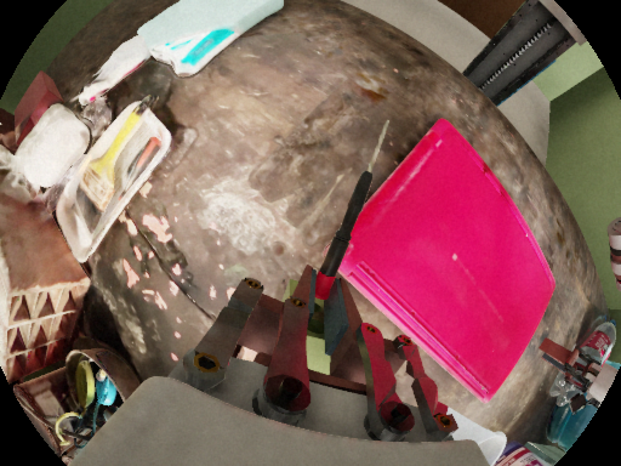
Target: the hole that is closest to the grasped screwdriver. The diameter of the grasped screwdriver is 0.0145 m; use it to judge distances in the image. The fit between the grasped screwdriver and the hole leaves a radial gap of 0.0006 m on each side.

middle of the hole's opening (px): (310, 305)
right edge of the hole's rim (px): (321, 309)
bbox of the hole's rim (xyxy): [300, 299, 321, 311]
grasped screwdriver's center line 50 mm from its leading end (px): (348, 223)
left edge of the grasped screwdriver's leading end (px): (307, 290)
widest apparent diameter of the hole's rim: 23 px
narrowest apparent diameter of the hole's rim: 9 px
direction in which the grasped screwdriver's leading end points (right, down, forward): [-0.37, 0.92, 0.12]
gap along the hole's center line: 11 mm
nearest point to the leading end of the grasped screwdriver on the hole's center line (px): (316, 292)
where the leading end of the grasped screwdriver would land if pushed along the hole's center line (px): (312, 308)
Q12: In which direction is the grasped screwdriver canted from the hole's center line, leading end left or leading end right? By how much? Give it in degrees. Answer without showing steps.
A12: left, 1°
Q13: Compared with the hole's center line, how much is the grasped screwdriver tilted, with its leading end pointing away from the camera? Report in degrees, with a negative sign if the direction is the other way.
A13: -1
